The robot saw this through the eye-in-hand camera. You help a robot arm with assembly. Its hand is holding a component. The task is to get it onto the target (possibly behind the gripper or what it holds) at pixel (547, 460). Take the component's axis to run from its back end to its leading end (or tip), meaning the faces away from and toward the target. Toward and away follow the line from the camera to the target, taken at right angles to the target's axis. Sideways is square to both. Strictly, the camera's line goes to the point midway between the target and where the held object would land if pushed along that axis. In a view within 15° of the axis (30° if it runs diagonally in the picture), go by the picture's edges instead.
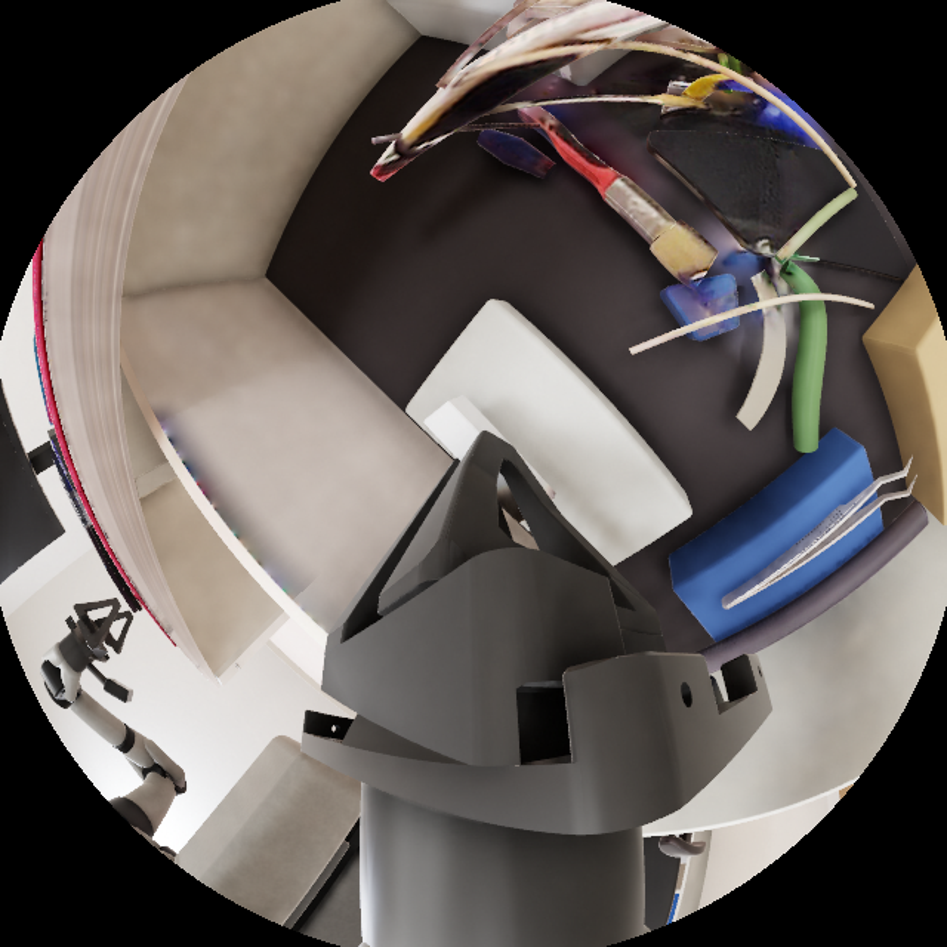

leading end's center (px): (497, 452)
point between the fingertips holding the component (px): (483, 453)
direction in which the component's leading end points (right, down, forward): [0.41, -0.36, 0.84]
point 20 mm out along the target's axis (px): (538, 480)
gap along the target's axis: 19.0 mm
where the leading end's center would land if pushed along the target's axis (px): (510, 436)
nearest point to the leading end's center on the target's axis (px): (539, 479)
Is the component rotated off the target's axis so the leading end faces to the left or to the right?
right
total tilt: 4.5°
